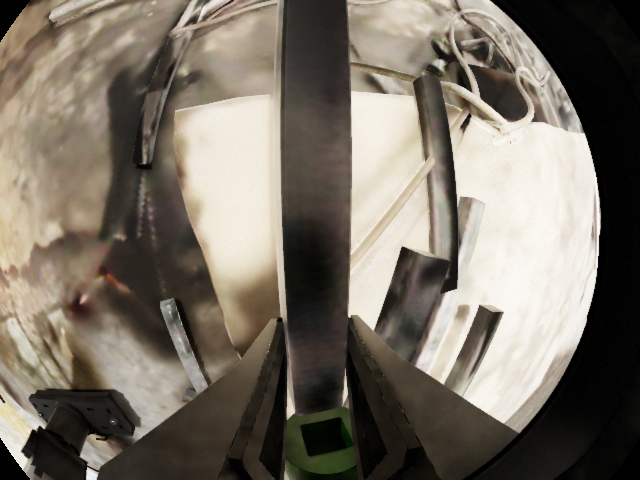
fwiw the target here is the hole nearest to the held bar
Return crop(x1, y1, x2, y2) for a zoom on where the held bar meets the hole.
crop(190, 180, 490, 480)
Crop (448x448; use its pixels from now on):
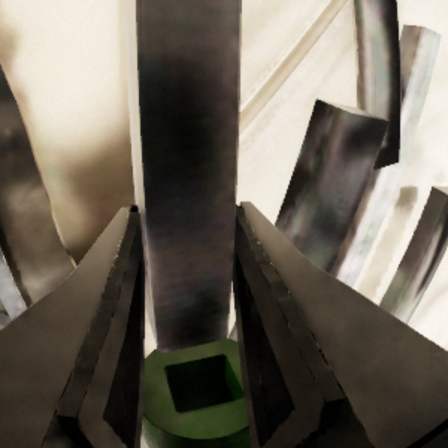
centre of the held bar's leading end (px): [185, 323]
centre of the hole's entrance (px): [202, 382]
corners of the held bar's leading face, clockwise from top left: [145, 308], [208, 296], [229, 338], [158, 353]
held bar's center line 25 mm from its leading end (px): [183, 264]
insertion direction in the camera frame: [0.01, 0.97, 0.23]
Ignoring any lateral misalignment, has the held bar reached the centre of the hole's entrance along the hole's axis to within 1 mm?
no
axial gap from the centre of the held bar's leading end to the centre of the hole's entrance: 20.9 mm
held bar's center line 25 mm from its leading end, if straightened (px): [183, 263]
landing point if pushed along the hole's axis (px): [187, 362]
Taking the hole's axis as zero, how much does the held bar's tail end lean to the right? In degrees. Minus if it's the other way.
0
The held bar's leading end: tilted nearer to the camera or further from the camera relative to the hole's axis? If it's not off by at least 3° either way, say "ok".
ok
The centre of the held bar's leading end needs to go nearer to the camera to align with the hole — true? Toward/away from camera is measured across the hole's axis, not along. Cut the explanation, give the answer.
yes
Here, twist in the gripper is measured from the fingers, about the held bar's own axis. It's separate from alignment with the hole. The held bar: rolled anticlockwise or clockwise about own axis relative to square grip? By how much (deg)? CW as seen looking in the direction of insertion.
anticlockwise, 14°
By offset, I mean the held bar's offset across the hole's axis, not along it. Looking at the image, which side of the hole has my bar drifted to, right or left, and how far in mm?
Left, 5.0 mm
